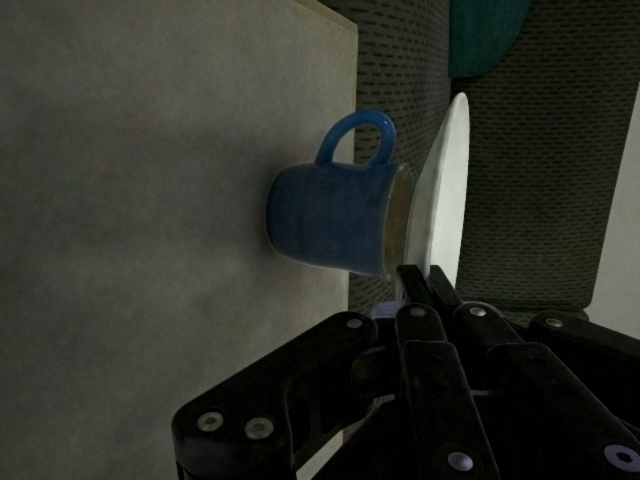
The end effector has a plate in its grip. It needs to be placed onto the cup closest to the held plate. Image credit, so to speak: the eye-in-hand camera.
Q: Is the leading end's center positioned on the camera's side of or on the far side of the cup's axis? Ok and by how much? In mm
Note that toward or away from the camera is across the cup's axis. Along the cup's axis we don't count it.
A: Unclear from this view: probably between 11 mm to the camera's side and 1 mm to the far side. I'd look again from closer, or from another side.
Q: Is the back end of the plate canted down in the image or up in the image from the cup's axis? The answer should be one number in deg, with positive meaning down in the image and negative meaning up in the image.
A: -0.4
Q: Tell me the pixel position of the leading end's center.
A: (418, 238)
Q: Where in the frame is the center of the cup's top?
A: (400, 222)
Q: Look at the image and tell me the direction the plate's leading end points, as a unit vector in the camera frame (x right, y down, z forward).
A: [-0.92, -0.11, 0.37]
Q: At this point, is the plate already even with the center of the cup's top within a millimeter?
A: no
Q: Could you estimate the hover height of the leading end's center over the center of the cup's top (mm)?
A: 11
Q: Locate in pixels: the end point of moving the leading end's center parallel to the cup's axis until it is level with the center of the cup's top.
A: (396, 236)
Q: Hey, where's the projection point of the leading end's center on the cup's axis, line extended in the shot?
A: (421, 225)
